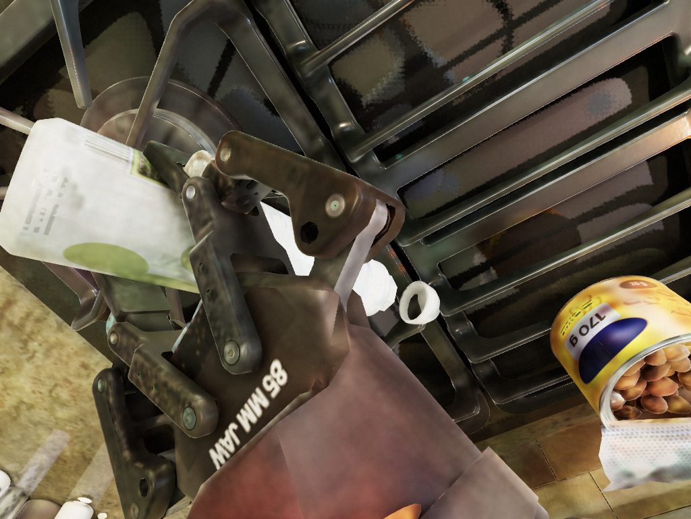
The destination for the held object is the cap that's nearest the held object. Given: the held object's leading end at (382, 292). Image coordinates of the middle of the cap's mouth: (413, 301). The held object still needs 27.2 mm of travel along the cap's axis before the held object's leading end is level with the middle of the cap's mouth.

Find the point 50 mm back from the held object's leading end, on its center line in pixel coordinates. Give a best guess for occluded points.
(327, 275)
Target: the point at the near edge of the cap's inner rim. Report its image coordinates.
(425, 305)
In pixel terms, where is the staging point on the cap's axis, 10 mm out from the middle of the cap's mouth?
(402, 297)
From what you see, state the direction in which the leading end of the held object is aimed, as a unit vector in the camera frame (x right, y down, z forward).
[0.73, 0.26, 0.63]
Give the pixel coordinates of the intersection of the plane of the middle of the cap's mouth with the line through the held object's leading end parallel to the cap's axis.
(412, 303)
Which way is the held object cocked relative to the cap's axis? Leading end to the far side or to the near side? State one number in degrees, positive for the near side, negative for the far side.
-12
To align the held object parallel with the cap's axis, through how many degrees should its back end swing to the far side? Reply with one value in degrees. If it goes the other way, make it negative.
+12
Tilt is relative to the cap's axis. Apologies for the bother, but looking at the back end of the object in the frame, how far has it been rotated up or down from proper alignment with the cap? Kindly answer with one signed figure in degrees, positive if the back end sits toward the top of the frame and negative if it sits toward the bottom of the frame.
-2°
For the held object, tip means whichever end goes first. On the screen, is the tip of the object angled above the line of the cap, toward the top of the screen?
Yes
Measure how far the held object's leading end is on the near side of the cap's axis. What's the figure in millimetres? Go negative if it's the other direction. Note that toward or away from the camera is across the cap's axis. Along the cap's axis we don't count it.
-0.1
